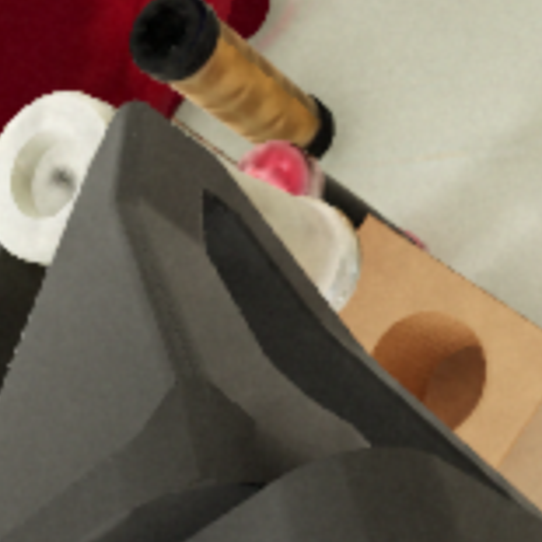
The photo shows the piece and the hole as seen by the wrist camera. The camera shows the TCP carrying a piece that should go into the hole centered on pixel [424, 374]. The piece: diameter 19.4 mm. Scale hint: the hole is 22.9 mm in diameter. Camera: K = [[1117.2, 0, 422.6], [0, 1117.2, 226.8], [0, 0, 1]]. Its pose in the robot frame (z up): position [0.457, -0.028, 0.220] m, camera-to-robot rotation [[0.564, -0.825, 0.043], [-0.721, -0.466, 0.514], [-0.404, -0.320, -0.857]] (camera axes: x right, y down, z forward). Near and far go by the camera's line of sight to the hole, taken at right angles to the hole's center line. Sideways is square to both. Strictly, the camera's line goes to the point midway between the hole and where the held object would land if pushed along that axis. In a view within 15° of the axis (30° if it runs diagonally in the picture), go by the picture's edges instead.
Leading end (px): [309, 264]
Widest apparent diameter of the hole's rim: 133 px
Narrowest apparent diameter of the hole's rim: 117 px
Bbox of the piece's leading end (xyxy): [256, 203, 364, 326]
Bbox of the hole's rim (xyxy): [365, 310, 486, 440]
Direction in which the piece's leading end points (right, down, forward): [0.42, 0.21, 0.88]
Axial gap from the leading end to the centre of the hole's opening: 31.5 mm
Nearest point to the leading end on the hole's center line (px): [340, 330]
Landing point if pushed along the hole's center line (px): [395, 315]
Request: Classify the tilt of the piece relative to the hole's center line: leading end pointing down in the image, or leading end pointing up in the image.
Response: Up
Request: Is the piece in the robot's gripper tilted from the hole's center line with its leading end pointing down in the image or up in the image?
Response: Up
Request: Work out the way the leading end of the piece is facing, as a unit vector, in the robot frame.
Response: [0.10, 0.06, -0.99]
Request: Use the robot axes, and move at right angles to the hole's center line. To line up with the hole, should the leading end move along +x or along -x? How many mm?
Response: -x, 5.3 mm
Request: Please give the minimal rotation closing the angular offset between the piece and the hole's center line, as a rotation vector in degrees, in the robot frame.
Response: [-3, 6, 0]
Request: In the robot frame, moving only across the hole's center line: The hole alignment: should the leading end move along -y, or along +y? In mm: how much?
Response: -y, 11.4 mm
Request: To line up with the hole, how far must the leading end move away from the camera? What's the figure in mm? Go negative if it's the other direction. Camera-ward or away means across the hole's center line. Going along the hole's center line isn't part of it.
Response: -10.8
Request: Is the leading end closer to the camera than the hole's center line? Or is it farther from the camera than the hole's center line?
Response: Farther
